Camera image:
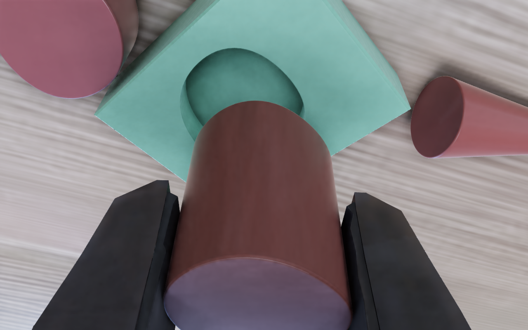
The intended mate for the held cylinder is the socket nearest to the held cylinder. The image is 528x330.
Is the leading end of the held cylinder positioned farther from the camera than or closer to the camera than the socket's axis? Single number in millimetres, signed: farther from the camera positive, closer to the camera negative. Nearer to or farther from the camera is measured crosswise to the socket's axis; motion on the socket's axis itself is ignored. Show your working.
Leading end at [260, 164], socket at [240, 116]
Gap along the axis ≈ 20.6 mm
Pushed straight in, it lands at [263, 116]
Its miss has a component of 1.7 px closer to the camera
Scale that way ≈ 2.88 px/mm
Offset = 1.7 / 2.88 = 0.6 mm
Final answer: -0.6
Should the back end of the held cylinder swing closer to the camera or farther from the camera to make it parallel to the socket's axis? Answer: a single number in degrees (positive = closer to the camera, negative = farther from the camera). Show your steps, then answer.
Leading end at [260, 164]
30 mm back along its center line: [254, 271]
If it were straight, that would be at [255, 266]
The difference has a component of 5.6 px farther from the camera
At about 2.94 px/mm, that's 5.6 / 2.94 = 1.9 mm
Its back end leans asin(1.9 / 30) = 4° that way, so its leading end points closer to the camera
Final answer: 4
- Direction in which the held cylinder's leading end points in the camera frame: [0.04, -0.71, 0.70]
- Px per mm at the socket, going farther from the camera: 2.9
